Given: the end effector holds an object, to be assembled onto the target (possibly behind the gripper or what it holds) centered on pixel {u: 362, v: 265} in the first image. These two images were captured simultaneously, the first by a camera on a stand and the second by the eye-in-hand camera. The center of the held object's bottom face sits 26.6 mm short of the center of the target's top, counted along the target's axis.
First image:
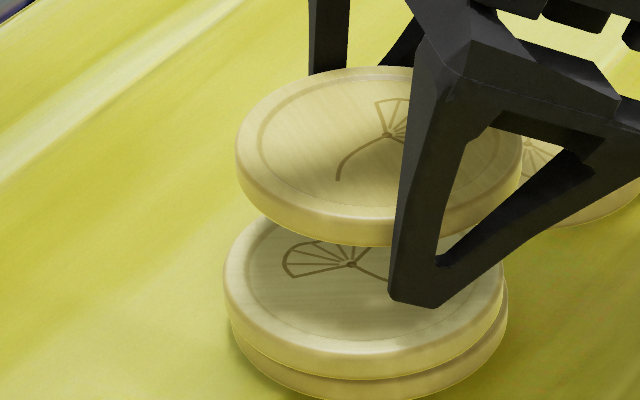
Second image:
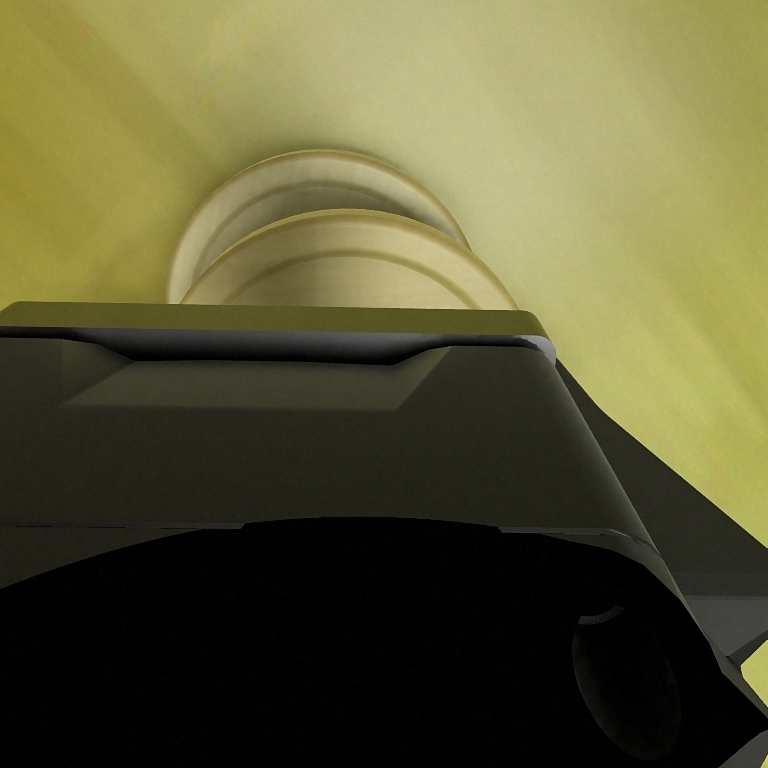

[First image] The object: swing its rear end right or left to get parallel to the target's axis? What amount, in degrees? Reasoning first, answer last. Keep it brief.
Leading end at (378, 166)
10 mm back along its center line: (378, 135)
If it were straight, that would be at (378, 135)
The difference has a component of 0.1 px right
At about 3.74 px/mm, that's 0.1 / 3.74 = 0.0 mm
Its rear end leans asin(0.0 / 10) = 0° that way
Answer: 0 degrees
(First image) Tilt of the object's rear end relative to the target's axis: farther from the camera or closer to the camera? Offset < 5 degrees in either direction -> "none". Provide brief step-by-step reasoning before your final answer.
If it were straight, the object would be seen about 56° from end-on
It's seen about 56° from end-on
Its rear end leans 56 - 56 = 0°
Answer: none
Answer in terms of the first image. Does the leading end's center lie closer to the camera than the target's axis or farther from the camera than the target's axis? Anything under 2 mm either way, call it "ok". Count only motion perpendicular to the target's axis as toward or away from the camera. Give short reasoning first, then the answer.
The first image: leading end at (378, 166), target at (362, 265)
The second image: leading end at (351, 392), target at (324, 319)
Let g be the gap along the axis, d the offset away from the first image's camera, and s the offset to the right in the first image
s ≈ 4.7 mm
In the first image it looks 26.8 mm out along the axis: 0.8 g + 0.6 d = 26.8
In the second image it looks 9.0 mm across the axis (right is positive): 1.0 d - 0.04 s = 9.0
Solving: g = 26.6 mm, d = 9.2 mm
Answer: Farther
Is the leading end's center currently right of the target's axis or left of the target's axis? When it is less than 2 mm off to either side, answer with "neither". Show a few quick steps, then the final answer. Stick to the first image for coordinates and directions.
Leading end at (378, 166), target at (362, 265)
Gap along the axis ≈ 26.6 mm
Pushed straight on, it lands at (379, 245)
Its miss has a component of 17.2 px right
Scale that way ≈ 3.63 px/mm
Offset = 17.2 / 3.63 = 4.7 mm
Answer: Right
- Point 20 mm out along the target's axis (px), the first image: (361, 206)
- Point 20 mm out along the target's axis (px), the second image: (317, 349)
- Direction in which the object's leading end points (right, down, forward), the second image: [-0.01, -0.41, 0.91]
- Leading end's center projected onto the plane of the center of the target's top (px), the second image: (355, 347)
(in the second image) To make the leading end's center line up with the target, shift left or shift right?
Left
